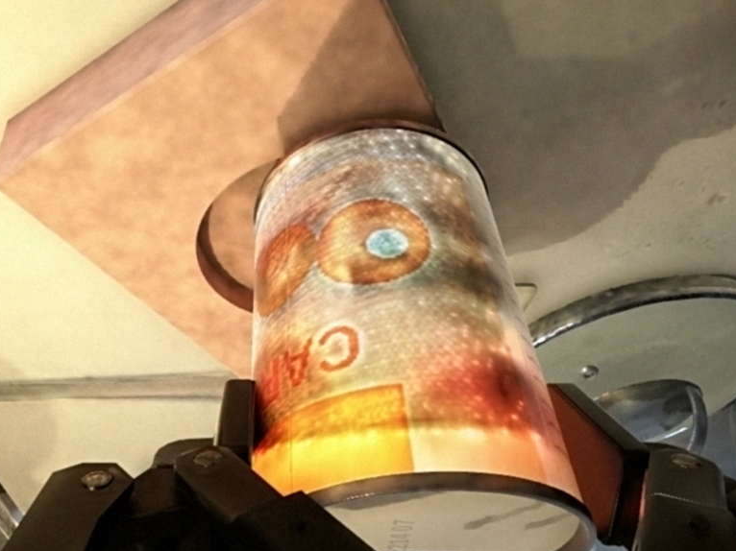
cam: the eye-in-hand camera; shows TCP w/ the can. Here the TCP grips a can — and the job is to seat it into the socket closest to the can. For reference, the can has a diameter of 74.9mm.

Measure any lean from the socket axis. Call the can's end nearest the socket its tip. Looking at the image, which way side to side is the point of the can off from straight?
Right
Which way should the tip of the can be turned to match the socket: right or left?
Left
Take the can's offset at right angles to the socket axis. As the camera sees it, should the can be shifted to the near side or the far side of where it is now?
the far side
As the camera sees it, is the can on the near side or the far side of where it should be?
the near side
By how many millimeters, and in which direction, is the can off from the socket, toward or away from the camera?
11.6 mm toward the camera
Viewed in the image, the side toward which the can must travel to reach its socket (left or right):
Left
